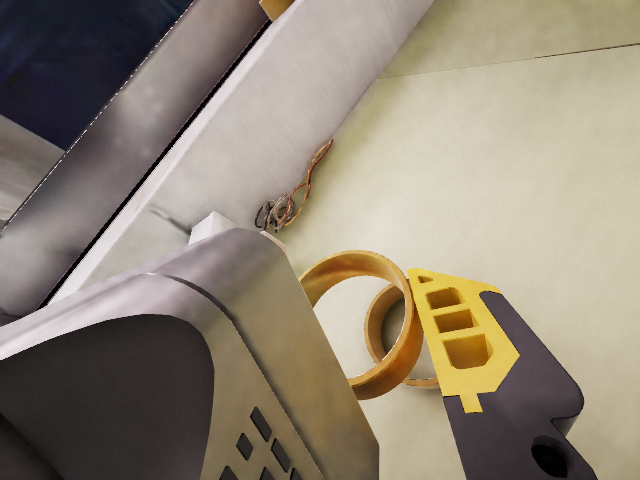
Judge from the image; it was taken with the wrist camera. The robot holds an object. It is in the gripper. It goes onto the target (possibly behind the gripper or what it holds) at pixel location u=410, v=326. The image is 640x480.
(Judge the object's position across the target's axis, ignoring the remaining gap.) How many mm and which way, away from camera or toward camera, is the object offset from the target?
9.3 mm away from the camera.
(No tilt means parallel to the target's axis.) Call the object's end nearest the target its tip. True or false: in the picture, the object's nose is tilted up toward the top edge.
False
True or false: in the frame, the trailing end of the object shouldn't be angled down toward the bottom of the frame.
False
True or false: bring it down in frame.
False
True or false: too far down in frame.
True
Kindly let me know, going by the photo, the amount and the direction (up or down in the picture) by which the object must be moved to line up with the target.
Up, 15.6 mm
